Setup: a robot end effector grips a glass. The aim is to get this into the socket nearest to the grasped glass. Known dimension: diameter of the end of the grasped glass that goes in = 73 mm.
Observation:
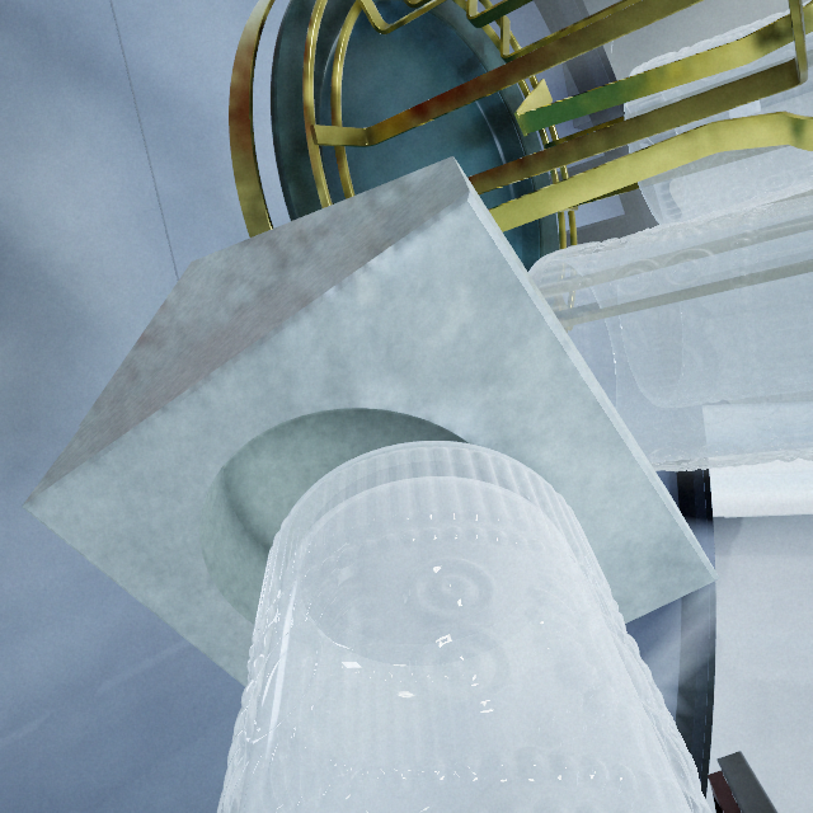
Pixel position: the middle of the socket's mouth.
(360, 546)
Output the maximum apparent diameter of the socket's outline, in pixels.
319 px
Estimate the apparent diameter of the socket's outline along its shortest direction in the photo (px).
247 px
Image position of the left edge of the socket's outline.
(200, 548)
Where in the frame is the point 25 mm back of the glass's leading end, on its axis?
(435, 645)
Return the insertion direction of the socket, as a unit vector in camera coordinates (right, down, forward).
[-0.03, -0.49, 0.87]
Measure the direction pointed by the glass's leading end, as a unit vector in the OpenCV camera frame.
[-0.06, -0.52, 0.85]
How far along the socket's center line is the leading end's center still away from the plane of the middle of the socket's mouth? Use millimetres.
1.7 mm
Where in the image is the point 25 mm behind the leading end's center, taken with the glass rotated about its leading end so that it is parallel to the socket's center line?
(431, 642)
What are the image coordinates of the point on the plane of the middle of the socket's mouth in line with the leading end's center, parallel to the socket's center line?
(425, 553)
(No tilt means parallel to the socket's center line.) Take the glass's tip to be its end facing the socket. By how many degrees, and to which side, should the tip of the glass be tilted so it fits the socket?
2° to the right
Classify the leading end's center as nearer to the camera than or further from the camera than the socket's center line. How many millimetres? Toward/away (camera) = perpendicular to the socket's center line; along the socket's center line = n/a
Further, 2.7 mm
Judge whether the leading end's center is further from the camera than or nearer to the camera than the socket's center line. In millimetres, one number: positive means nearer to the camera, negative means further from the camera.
-2.7
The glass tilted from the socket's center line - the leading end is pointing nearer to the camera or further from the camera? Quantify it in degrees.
Nearer, 2°
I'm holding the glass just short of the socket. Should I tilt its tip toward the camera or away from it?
Away from the camera.
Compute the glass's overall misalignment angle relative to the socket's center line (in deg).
3°
